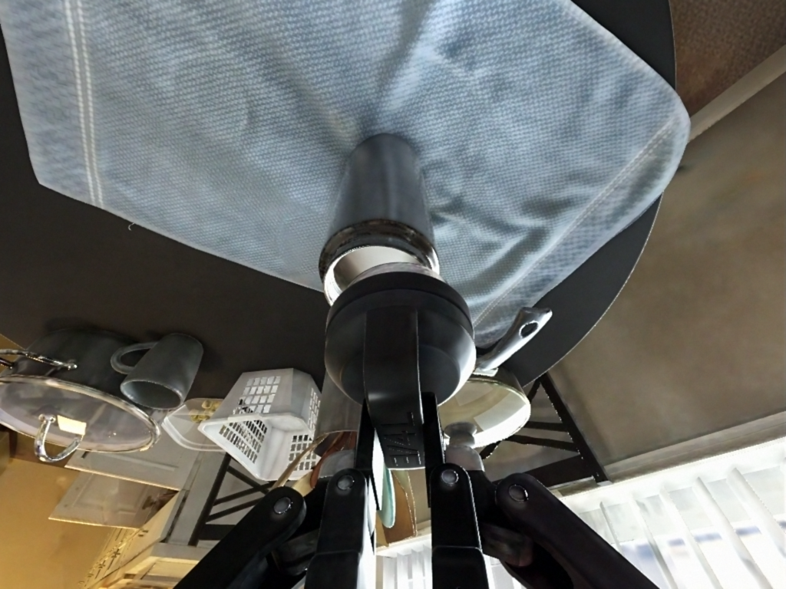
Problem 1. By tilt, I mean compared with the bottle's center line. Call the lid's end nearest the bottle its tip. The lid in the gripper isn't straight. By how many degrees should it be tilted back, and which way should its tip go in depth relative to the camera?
4.8°, tip toward the camera
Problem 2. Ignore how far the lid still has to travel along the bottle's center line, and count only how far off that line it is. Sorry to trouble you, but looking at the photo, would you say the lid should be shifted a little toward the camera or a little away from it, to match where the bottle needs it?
away
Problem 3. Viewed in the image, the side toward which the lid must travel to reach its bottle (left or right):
Left
